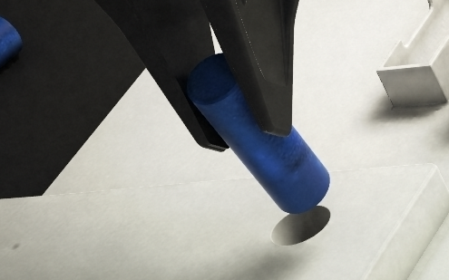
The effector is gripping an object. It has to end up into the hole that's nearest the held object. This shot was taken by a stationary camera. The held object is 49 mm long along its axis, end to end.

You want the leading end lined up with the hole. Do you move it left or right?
Left

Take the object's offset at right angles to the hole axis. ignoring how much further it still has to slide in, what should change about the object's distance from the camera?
make it farther

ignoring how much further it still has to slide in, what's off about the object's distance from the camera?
it's too close

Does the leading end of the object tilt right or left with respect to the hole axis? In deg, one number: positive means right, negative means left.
9

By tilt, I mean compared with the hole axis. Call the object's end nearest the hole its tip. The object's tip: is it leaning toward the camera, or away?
away
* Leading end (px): (303, 189)
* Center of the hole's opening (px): (300, 225)
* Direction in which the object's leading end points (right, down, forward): [0.44, 0.57, 0.70]
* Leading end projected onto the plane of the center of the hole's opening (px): (325, 234)
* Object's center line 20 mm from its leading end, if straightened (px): (273, 125)
